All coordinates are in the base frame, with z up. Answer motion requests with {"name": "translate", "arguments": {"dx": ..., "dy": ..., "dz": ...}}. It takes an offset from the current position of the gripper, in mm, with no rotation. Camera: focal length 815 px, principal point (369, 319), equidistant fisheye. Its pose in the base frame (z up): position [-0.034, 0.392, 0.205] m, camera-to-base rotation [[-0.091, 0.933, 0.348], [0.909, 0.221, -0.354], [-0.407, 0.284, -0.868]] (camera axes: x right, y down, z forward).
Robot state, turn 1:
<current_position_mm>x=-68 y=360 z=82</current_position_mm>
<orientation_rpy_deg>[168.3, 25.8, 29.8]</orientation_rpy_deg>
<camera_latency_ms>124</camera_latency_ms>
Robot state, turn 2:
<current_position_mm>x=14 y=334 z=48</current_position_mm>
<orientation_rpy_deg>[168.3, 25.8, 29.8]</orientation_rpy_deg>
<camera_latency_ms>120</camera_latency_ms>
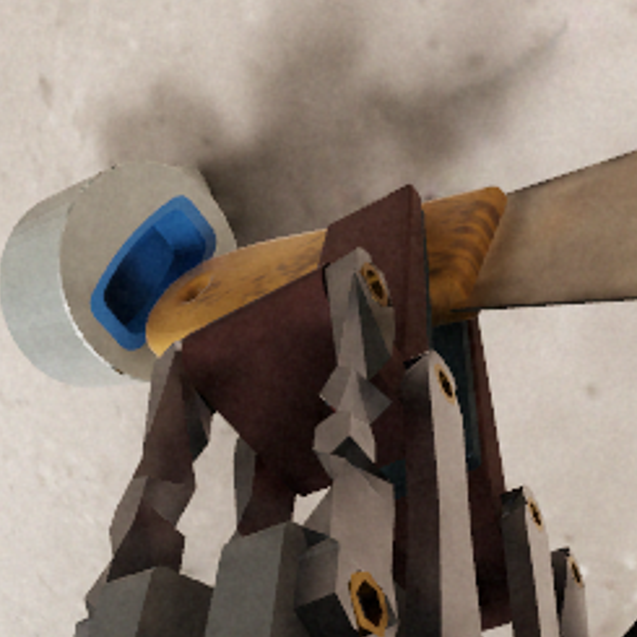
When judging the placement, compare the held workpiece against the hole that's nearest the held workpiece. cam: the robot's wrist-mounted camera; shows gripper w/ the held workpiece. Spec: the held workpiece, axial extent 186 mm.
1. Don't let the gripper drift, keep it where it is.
{"name": "translate", "arguments": {"dx": 0, "dy": 0, "dz": 0}}

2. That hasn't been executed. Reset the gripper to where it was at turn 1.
{"name": "translate", "arguments": {"dx": -82, "dy": 26, "dz": 34}}

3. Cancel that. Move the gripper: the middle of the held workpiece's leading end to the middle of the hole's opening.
{"name": "translate", "arguments": {"dx": -11, "dy": -11, "dz": -6}}
